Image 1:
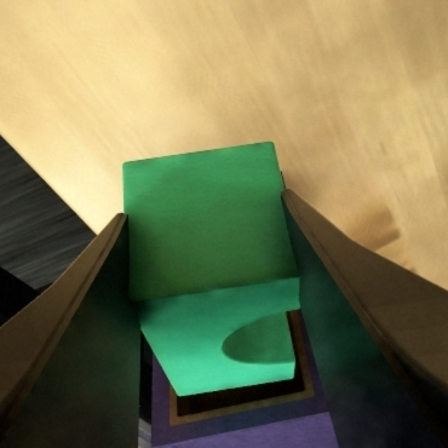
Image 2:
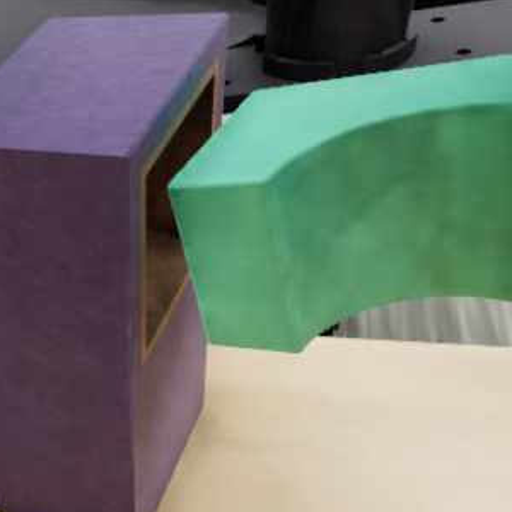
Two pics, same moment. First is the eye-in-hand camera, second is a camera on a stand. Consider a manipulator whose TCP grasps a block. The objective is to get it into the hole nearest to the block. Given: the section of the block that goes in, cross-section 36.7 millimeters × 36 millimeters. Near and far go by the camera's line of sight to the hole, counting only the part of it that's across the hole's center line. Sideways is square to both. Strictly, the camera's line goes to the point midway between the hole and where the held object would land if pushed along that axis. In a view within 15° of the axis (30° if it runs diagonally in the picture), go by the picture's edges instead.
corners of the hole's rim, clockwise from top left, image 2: (215, 72), (205, 240), (145, 351), (145, 176)
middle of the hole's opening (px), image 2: (180, 213)
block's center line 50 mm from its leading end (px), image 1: (216, 264)

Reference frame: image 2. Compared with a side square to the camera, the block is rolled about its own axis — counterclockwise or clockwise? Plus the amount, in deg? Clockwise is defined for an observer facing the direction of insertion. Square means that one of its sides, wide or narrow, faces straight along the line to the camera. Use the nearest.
counterclockwise, 32°
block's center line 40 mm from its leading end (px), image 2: (479, 213)
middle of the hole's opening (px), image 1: (234, 347)
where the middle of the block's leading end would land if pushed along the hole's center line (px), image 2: (179, 213)

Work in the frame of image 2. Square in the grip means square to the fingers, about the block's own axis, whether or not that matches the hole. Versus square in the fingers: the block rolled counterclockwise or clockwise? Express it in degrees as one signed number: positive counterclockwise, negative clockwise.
0

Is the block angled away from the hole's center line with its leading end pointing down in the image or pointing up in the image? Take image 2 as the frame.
down

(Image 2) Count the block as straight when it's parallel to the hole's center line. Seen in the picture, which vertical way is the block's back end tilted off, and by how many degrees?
Up, 7°

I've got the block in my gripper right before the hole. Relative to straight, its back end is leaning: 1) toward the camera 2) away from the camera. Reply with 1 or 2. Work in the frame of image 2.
1

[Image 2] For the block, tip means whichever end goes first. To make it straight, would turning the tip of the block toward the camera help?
Yes
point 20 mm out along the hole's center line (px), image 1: (219, 314)
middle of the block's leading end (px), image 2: (229, 218)

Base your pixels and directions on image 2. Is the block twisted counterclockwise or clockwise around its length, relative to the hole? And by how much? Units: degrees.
counterclockwise, 1°
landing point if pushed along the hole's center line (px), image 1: (235, 347)

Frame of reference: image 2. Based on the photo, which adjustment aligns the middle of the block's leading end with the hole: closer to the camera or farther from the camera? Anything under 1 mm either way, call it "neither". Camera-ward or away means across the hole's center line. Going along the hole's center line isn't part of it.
neither
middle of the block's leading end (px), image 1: (228, 332)
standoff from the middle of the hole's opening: 9.5 mm

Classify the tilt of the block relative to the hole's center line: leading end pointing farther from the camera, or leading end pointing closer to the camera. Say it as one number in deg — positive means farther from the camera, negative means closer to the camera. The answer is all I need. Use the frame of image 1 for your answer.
16

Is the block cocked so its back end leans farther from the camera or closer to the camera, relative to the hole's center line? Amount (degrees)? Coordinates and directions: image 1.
closer, 16°
